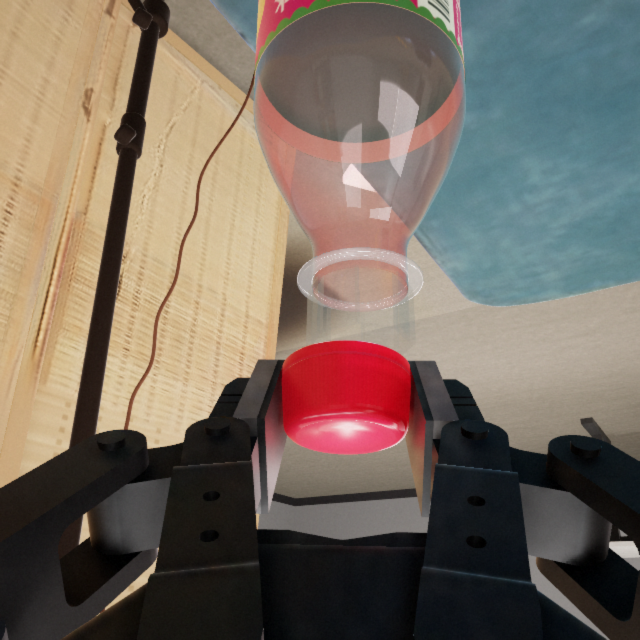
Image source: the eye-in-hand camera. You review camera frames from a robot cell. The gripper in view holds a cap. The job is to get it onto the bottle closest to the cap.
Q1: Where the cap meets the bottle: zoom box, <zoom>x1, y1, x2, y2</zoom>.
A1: <zoom>220, 230, 460, 470</zoom>
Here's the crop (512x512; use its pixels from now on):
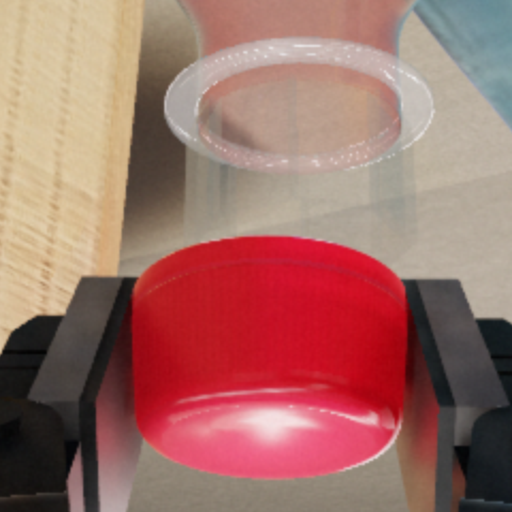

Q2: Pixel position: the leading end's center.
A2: (269, 297)

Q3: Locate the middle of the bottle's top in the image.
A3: (299, 244)

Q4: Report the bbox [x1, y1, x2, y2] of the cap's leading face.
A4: [133, 233, 406, 351]

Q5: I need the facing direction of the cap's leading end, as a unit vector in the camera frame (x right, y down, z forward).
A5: [0.03, -0.86, 0.50]

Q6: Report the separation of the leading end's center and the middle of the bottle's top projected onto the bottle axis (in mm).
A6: 4 mm

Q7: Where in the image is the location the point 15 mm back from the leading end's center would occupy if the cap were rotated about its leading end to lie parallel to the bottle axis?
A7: (268, 422)

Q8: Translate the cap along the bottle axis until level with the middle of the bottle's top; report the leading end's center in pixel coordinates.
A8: (269, 267)

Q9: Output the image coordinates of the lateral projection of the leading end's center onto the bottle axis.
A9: (300, 275)

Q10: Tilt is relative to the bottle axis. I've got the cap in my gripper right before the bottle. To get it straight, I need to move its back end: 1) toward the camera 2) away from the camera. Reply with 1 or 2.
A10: 2

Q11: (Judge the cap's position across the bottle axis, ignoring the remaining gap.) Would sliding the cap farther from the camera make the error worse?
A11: Yes
